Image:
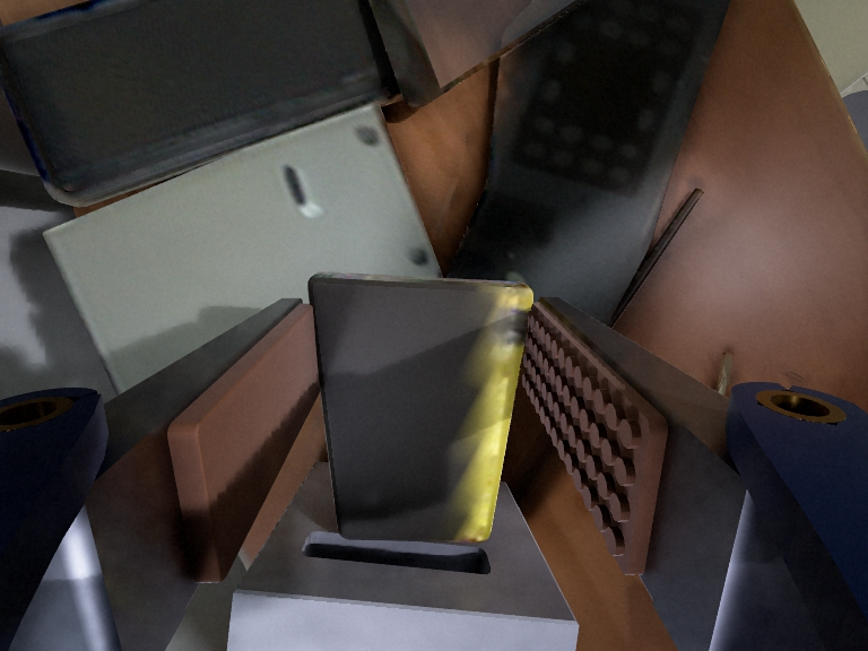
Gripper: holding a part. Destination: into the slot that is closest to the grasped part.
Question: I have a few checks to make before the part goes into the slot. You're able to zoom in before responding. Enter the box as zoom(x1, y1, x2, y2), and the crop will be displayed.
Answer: zoom(240, 220, 650, 630)
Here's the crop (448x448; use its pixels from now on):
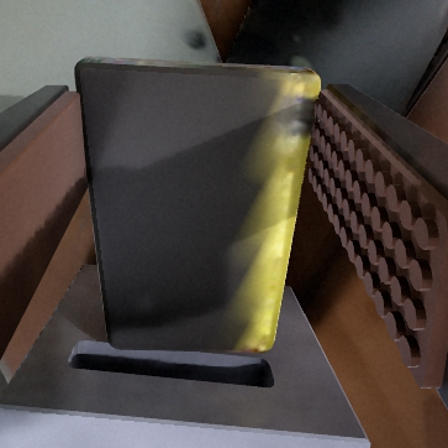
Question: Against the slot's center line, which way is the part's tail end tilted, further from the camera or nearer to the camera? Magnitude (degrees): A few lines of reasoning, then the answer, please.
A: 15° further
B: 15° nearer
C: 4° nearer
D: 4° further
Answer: If it were straight, the part would be seen about 63° from end-on
It's seen about 48° from end-on
Its tail end leans 63 - 48 = 15° nearer to the camera, so its leading end points further from the camera
Answer: B
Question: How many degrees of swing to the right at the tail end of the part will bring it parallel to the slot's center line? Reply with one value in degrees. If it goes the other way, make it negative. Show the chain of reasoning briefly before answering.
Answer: Leading end at (191, 345)
50 mm back along its center line: (197, 141)
If it were straight, that would be at (218, 131)
The difference has a component of 19.4 px to the left
At about 4.64 px/mm, that's 19.4 / 4.64 = 4.2 mm
Its tail end leans asin(4.2 / 50) = 5° that way, so its leading end points to the right
Answer: 5
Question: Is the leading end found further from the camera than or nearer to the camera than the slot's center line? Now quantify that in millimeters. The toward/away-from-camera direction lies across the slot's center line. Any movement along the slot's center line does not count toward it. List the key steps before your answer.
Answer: Leading end at (191, 345), slot at (172, 363)
Gap along the axis ≈ 3.2 mm
Pushed straight in, it lands at (189, 358)
Its miss has a component of 6.5 px further from the camera
Scale that way ≈ 2.37 px/mm
Offset = 6.5 / 2.37 = 2.7 mm
Answer: 2.7 mm further
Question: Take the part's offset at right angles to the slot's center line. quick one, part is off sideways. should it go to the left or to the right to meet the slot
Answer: to the left
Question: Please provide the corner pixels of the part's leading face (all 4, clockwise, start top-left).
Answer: (113, 333), (268, 336), (271, 356), (109, 354)
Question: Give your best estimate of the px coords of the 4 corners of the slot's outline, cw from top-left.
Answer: (77, 339), (268, 358), (276, 388), (64, 367)
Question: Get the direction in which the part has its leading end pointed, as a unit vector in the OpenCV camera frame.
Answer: [-0.04, 0.96, 0.29]
